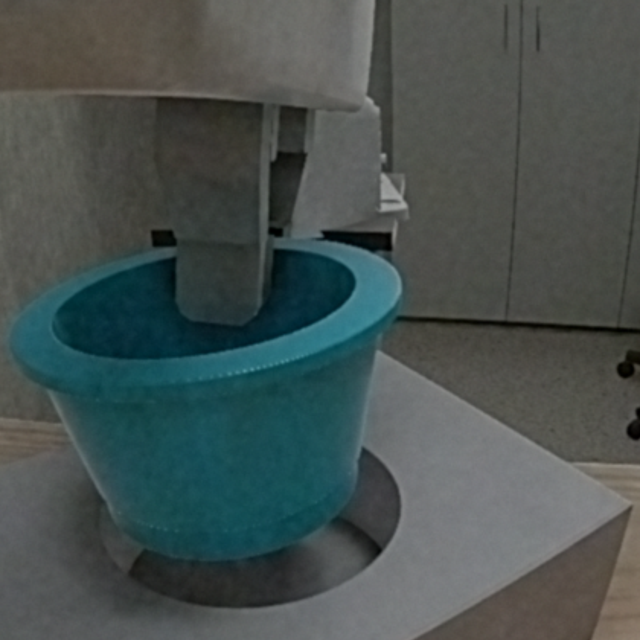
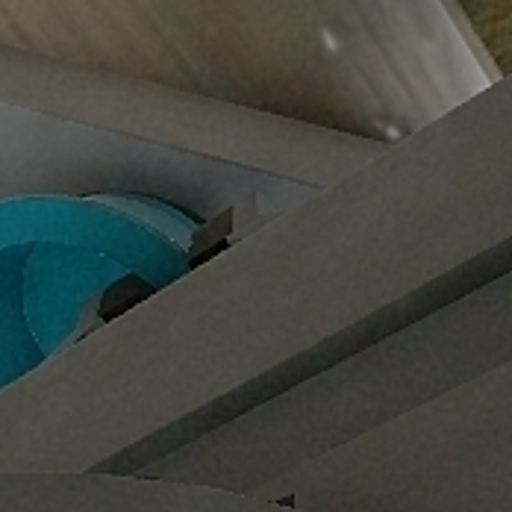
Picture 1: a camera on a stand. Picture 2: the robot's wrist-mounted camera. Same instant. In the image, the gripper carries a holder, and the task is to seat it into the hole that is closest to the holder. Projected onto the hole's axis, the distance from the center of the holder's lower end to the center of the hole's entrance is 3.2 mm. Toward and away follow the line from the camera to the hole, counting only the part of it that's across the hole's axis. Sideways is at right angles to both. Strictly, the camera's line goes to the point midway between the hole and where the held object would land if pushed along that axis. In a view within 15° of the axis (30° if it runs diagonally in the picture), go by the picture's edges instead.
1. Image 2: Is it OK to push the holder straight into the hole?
Not yet. Swing the holder's rear end 3 deg to the right, pivoting on its leading end. Shift the holder 2.7 mm to the right and 4.6 mm further from the camera. Then guide it straight in.
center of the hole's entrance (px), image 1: (249,499)
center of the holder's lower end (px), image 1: (231,477)
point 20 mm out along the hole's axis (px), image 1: (242,420)
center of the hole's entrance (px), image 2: (128,317)
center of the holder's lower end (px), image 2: (124,303)
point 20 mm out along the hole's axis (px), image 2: (105,357)
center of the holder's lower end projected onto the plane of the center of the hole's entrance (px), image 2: (127,297)
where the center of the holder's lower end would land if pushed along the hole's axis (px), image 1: (232,489)
